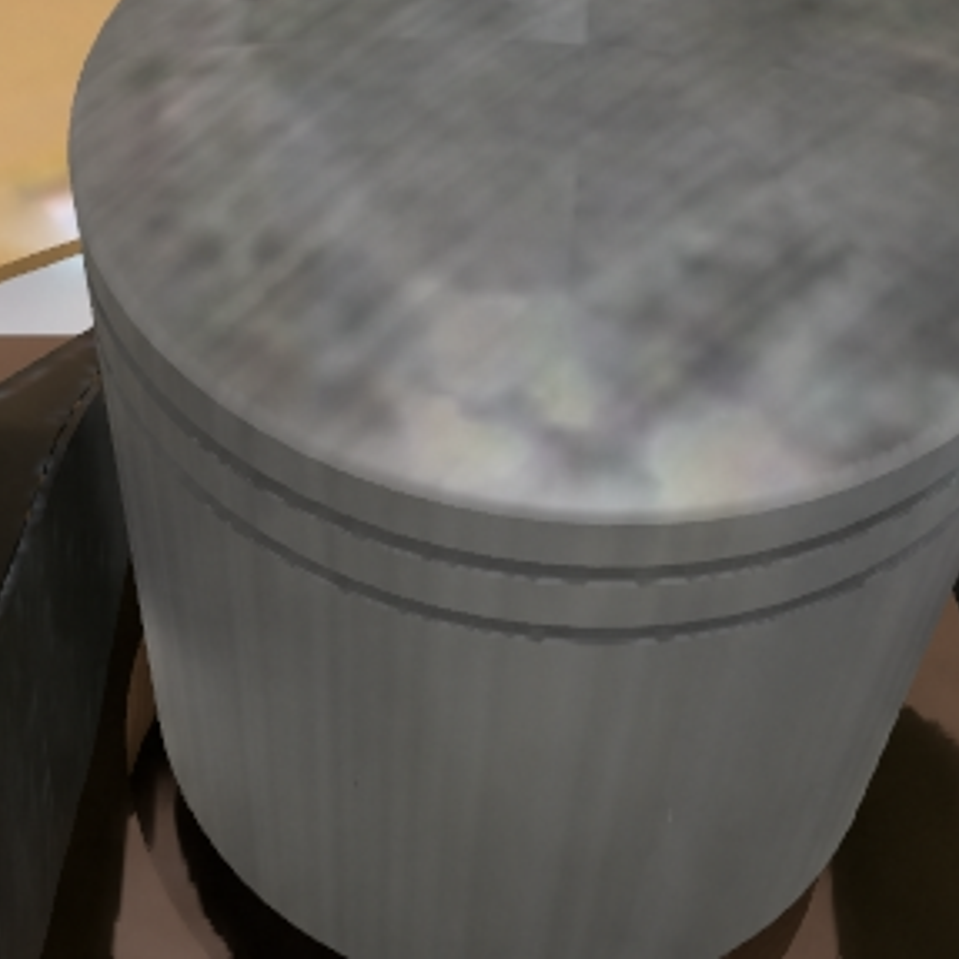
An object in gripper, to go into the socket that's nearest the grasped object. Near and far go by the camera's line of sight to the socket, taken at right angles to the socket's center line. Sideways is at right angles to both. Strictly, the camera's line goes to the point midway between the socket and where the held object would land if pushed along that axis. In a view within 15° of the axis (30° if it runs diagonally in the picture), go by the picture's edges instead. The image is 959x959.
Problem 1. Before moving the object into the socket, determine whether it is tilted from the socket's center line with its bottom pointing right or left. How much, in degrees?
Right, 9°
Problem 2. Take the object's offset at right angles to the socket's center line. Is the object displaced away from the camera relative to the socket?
Yes
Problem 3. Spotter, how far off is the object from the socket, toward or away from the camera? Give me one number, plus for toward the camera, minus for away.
-2.8 mm
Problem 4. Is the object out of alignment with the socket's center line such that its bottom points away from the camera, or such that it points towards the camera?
Towards
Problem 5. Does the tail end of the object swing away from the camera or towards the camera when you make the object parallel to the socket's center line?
Towards
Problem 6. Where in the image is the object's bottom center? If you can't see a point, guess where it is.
[514, 648]
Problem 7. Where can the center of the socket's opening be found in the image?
[483, 727]
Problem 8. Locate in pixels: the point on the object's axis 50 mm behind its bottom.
[571, 159]
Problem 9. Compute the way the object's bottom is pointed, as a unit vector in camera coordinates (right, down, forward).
[0.00, 0.66, 0.75]
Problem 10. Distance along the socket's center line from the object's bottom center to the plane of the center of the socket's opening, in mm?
8.4 mm
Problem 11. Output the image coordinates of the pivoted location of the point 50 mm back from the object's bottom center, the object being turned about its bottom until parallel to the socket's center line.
[695, 228]
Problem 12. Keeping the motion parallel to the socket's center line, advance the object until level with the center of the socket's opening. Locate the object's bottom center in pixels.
[493, 696]
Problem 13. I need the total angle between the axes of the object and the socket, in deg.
9°
